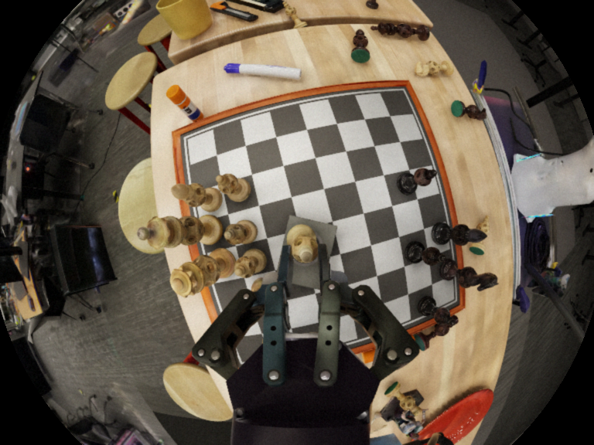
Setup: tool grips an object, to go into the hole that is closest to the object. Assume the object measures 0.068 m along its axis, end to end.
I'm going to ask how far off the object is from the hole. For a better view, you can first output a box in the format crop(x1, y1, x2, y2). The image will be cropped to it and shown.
crop(270, 190, 370, 290)
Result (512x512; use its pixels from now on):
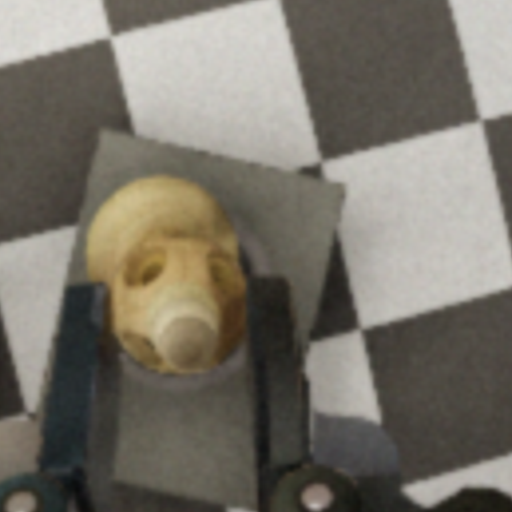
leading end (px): (160,250)
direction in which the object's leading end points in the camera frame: [-0.05, -0.12, 0.99]

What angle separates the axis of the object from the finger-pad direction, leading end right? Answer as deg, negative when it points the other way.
-8
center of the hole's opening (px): (179,296)

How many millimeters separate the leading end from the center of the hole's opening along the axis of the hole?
Can't tell exactly from nearly end-on: probably 0 to 20 mm. A side view would settle it.
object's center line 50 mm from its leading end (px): (183,316)

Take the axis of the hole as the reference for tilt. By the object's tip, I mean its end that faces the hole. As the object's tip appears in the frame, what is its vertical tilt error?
Tip tilted up

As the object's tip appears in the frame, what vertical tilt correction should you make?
Tip tilted down

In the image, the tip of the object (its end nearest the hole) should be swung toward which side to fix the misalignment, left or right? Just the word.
right

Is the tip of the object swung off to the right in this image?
No.

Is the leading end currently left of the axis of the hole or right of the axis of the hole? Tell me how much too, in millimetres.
left, 3.8 mm
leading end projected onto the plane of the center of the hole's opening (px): (160,248)

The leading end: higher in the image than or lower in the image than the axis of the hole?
higher

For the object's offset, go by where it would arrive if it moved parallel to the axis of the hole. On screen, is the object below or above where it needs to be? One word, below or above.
above
